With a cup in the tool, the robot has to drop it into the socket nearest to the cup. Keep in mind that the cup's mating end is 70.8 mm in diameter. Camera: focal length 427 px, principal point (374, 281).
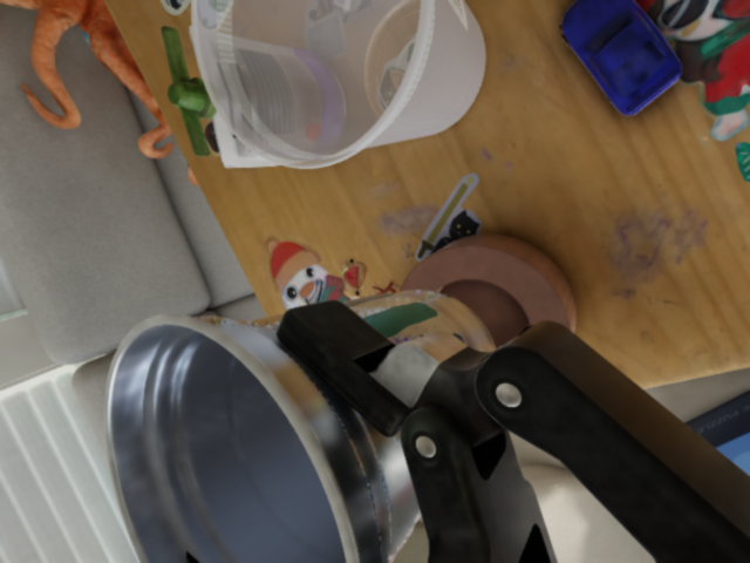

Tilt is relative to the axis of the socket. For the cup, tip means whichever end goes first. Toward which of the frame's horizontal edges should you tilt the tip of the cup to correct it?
Toward the top edge
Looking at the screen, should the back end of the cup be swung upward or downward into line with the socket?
downward
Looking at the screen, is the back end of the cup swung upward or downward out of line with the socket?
upward
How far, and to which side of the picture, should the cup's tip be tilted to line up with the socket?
7° to the left
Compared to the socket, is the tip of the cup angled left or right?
Right.
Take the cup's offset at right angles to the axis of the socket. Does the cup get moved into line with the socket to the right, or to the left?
left
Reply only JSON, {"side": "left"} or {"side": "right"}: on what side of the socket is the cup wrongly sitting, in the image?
{"side": "right"}
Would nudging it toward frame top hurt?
Yes
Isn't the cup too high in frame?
Yes
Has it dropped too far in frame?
No
